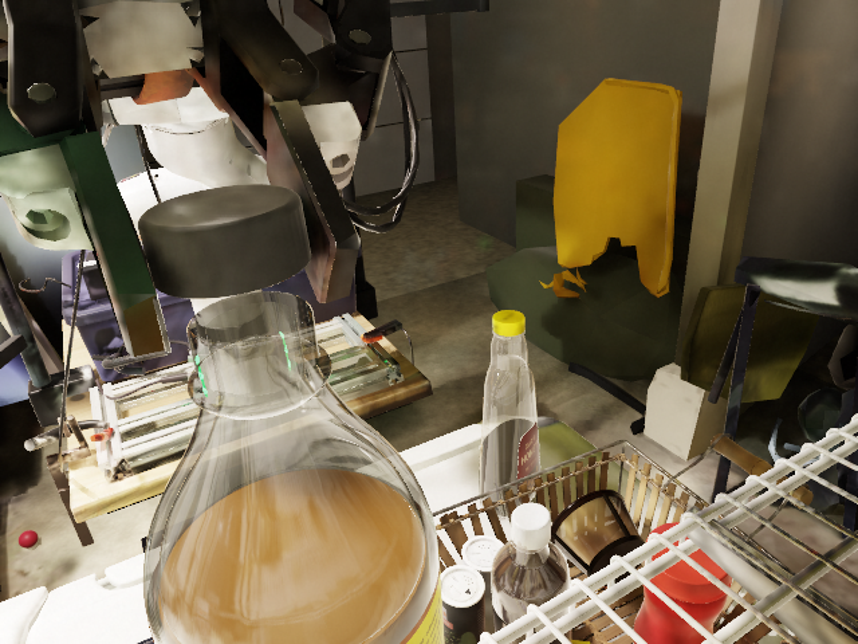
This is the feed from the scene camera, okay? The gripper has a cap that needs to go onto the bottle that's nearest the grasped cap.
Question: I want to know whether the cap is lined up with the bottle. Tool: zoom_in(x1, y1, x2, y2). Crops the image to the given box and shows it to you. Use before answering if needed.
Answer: zoom_in(80, 190, 340, 450)
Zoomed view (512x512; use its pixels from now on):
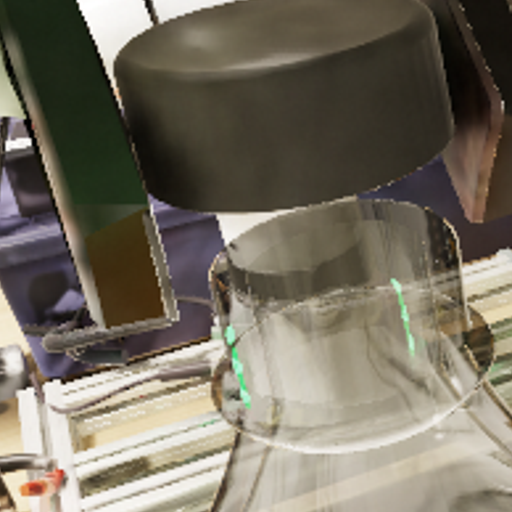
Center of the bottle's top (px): (331, 245)
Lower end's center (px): (303, 151)
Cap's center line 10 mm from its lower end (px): (281, 54)
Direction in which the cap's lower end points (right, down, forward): [0.08, 0.89, 0.45]
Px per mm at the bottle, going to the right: 10.3

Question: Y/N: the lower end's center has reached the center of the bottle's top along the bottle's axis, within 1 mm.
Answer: No
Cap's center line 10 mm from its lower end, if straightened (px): (282, 54)
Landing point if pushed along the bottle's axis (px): (321, 234)

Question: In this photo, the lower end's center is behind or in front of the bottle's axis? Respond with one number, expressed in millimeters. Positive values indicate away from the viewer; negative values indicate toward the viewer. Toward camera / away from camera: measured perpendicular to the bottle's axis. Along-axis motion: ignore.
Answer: 3.0

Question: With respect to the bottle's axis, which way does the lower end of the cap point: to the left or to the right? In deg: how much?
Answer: Right, 1 degree
